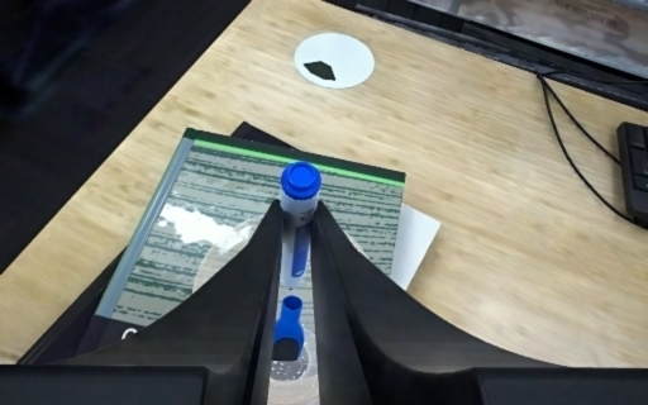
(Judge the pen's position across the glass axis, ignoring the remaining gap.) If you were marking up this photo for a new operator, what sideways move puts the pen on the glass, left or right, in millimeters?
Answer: Left, 2 mm
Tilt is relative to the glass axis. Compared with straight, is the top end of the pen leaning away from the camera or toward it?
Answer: Toward
